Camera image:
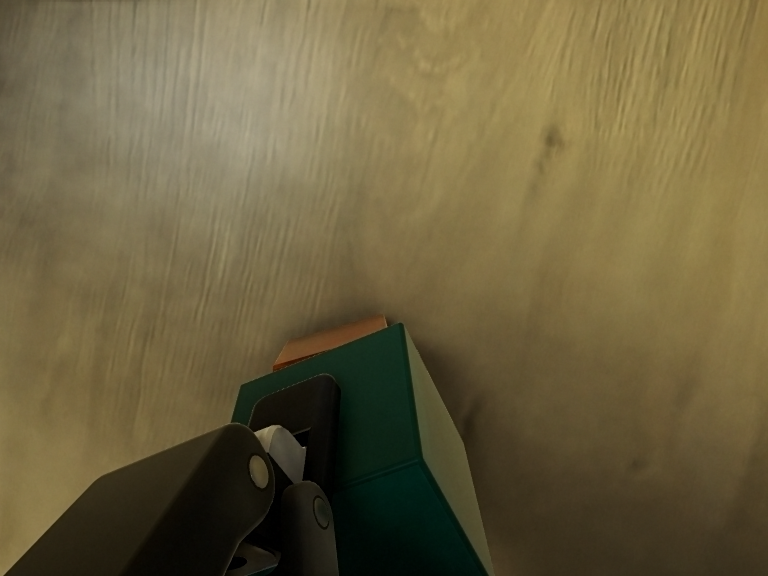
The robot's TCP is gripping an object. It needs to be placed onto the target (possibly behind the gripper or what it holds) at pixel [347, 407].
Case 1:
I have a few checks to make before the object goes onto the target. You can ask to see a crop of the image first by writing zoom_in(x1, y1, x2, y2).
zoom_in(180, 226, 530, 576)
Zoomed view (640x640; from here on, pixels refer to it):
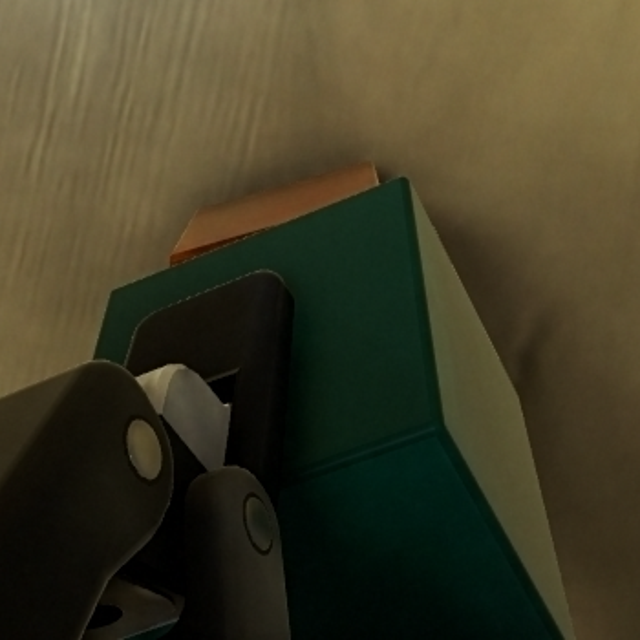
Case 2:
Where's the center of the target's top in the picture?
(305, 331)
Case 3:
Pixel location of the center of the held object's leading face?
(323, 345)
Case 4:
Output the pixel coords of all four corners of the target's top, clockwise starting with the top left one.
(165, 256), (383, 195), (441, 403), (230, 463)
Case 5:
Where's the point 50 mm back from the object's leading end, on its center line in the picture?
(322, 627)
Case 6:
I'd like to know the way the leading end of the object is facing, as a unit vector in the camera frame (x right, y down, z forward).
[-0.04, -0.48, 0.87]
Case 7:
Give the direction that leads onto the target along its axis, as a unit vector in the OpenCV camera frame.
[-0.04, -0.12, 0.99]
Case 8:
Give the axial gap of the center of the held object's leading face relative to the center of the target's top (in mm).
13.4 mm
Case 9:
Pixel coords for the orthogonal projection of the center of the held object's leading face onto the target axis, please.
(303, 358)
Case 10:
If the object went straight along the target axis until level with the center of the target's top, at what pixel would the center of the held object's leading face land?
(323, 319)
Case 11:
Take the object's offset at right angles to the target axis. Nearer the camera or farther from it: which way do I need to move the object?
Farther from it.
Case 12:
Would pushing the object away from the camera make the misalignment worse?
No
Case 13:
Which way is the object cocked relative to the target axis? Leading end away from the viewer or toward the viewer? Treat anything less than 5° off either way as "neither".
toward
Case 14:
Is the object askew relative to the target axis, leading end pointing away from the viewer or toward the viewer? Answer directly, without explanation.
toward
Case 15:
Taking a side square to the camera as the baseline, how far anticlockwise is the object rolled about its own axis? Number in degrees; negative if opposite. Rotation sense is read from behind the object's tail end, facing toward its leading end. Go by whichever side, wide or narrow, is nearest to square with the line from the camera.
25
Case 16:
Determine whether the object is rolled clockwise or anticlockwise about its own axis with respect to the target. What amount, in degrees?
anticlockwise, 9°
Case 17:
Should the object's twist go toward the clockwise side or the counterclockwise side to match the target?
clockwise
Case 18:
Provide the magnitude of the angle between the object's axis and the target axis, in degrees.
22°
